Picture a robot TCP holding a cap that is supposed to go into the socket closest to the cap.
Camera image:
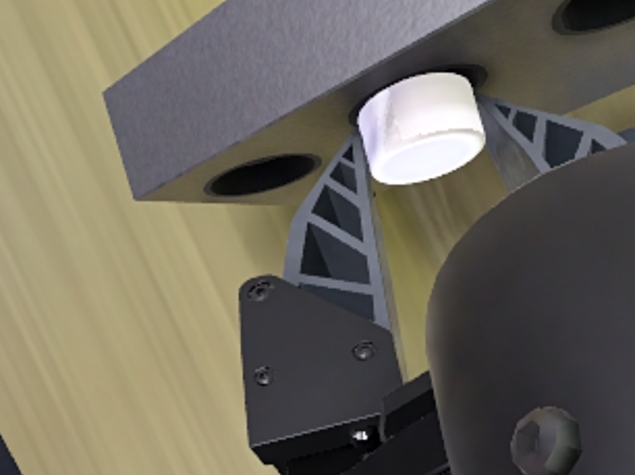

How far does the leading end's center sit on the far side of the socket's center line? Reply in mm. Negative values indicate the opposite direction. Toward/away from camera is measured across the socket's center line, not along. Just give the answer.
-3.2
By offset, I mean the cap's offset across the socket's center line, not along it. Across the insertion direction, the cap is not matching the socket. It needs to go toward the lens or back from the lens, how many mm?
Back from the lens, 3.2 mm.
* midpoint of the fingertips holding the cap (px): [416, 118]
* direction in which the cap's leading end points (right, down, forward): [-0.24, -0.97, 0.09]
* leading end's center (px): [413, 104]
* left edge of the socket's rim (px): [356, 120]
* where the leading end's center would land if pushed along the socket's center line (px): [411, 96]
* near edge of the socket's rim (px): [411, 77]
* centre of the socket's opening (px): [417, 99]
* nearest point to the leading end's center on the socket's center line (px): [419, 107]
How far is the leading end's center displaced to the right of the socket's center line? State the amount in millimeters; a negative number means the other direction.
-1.1
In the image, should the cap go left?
No
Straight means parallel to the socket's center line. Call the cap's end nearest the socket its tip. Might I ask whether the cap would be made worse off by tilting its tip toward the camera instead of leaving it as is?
No
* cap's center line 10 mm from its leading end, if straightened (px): [425, 145]
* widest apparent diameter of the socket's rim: 131 px
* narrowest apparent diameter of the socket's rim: 42 px
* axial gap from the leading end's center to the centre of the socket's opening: 1.9 mm
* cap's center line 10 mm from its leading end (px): [424, 144]
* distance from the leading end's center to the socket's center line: 3.4 mm
